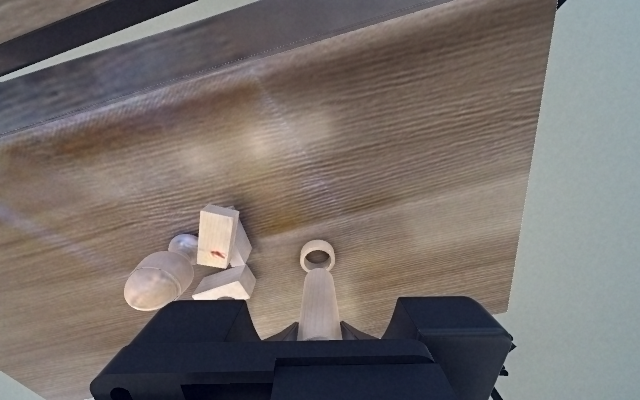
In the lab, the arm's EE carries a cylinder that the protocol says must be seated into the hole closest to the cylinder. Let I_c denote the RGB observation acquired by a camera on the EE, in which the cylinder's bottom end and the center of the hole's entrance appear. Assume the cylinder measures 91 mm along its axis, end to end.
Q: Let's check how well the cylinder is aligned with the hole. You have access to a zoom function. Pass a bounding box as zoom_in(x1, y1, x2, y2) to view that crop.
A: zoom_in(230, 220, 410, 400)
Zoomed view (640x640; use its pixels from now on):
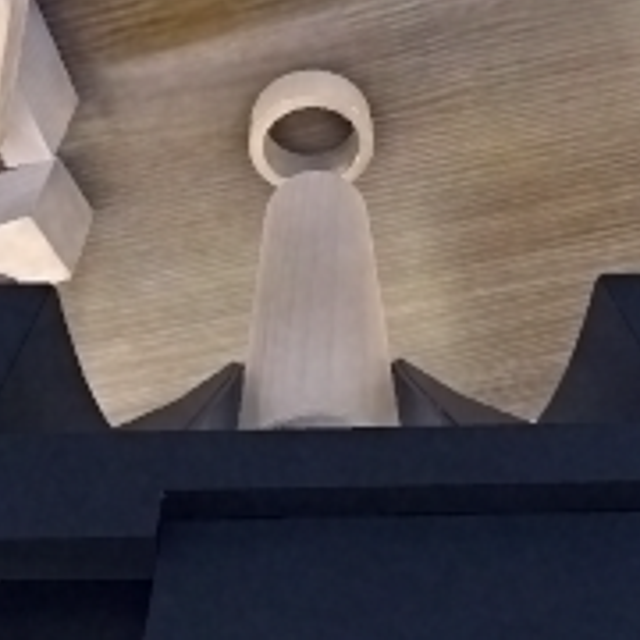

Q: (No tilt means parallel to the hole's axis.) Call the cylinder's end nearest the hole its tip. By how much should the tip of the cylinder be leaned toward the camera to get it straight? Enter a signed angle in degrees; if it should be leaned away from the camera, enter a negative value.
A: 17°

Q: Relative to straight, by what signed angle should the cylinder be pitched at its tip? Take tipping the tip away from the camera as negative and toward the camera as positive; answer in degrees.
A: +17°

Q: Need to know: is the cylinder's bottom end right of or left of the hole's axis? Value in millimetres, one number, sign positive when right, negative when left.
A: 0.5

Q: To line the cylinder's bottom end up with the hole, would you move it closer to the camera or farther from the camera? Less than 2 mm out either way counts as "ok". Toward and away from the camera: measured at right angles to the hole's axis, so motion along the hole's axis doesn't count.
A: ok

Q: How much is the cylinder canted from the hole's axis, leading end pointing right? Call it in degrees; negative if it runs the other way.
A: 1

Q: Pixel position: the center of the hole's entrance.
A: [311, 147]

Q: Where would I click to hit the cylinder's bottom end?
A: [316, 220]

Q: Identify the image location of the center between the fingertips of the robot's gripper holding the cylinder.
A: [312, 380]

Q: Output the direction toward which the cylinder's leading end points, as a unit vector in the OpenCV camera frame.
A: [-0.01, -0.10, 1.00]

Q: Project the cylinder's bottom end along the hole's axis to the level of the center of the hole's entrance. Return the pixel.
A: [313, 147]
